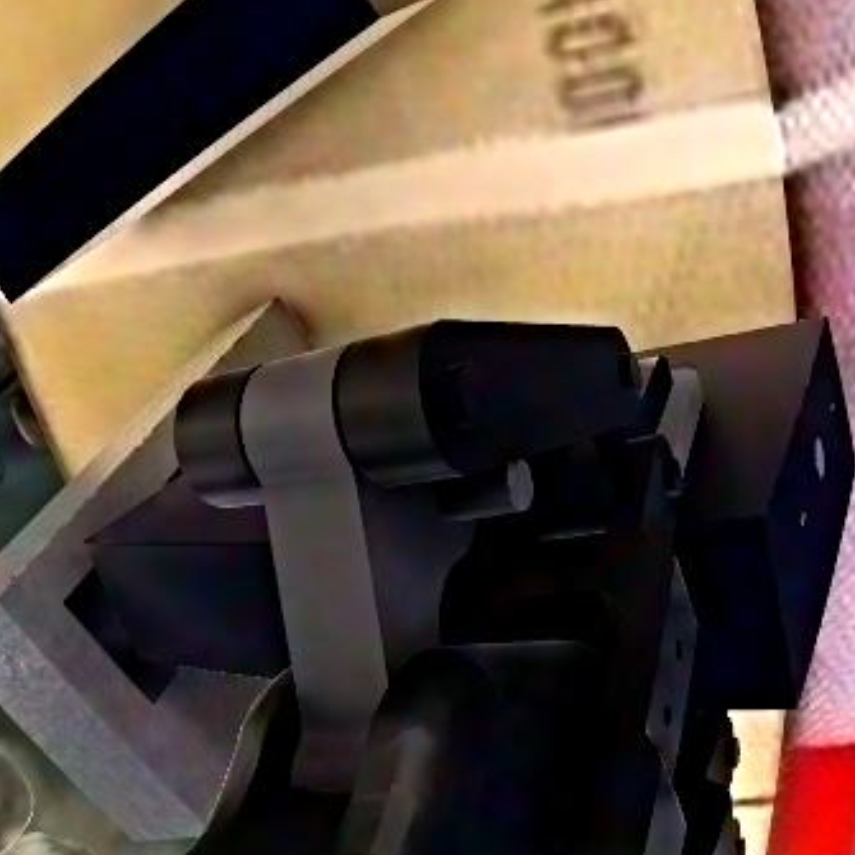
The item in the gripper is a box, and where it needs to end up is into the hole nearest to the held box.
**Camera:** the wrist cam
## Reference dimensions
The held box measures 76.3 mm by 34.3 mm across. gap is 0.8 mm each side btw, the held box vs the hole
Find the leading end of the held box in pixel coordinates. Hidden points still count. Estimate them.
(212, 527)

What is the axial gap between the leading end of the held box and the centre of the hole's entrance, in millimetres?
15 mm

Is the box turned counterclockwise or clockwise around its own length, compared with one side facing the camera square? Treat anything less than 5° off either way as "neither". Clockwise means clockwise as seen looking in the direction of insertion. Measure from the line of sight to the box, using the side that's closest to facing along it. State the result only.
counterclockwise

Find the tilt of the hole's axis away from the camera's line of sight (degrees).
45°

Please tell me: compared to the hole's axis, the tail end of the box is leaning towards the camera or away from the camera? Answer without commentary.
towards

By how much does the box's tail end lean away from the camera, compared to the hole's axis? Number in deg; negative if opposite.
-8

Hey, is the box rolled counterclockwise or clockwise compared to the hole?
clockwise

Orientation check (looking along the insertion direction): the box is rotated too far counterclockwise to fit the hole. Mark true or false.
False

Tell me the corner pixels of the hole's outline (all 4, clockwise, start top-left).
(202, 438), (272, 528), (154, 706), (62, 602)

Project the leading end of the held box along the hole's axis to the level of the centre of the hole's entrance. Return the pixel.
(175, 542)

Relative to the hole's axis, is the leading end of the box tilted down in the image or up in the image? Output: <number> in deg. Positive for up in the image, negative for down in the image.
+15

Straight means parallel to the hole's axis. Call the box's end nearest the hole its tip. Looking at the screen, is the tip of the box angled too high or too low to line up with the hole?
Too high

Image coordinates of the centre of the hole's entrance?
(180, 562)

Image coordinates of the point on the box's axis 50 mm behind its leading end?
(358, 523)

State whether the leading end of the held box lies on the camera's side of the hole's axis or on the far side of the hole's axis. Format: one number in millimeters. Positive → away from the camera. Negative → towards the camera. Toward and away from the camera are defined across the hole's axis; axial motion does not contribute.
+1

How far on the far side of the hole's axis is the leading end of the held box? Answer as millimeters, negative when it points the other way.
+1

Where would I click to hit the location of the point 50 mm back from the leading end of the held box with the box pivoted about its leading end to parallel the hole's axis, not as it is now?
(356, 462)
